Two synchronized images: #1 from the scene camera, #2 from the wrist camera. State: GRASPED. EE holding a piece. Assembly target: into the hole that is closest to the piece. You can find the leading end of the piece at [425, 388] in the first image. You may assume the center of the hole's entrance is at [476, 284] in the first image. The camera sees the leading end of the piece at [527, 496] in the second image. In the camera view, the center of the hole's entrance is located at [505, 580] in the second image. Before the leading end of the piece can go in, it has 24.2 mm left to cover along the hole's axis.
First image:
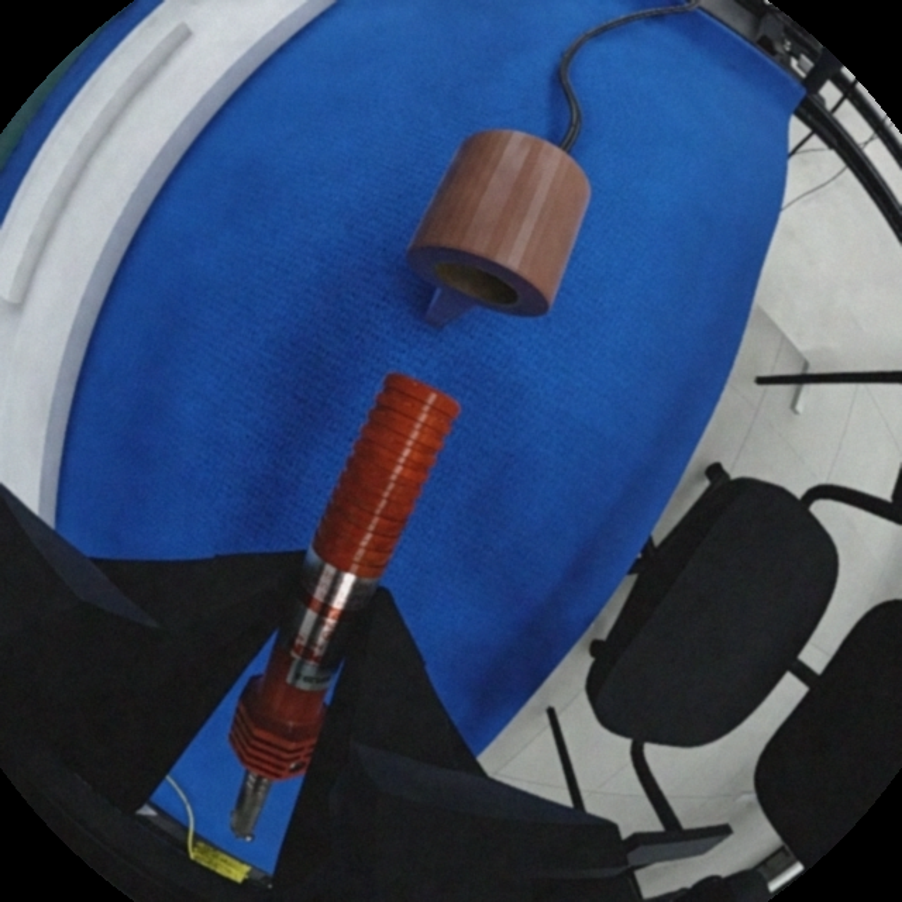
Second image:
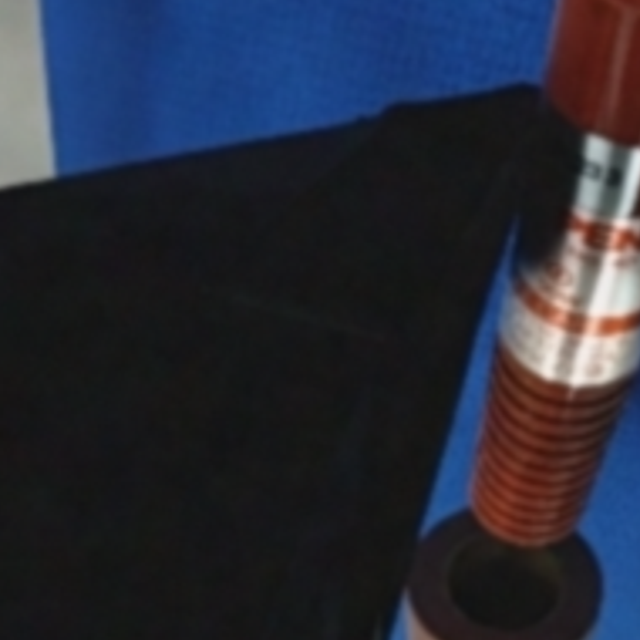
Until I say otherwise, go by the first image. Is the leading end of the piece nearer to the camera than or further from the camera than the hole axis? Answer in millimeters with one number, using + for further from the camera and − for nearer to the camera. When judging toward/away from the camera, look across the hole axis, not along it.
0
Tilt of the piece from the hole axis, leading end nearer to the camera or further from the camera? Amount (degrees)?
5° further
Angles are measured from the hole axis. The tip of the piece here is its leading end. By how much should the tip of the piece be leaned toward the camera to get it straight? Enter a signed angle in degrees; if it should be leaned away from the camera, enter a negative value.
5°
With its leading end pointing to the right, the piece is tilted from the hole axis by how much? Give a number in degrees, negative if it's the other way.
5
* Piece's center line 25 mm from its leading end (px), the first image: [373, 498]
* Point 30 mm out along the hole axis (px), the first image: [423, 417]
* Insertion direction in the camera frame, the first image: [0.36, -0.93, -0.11]
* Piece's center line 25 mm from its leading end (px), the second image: [555, 396]
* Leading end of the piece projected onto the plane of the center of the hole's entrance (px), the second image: [516, 581]
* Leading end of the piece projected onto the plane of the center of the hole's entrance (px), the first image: [468, 281]
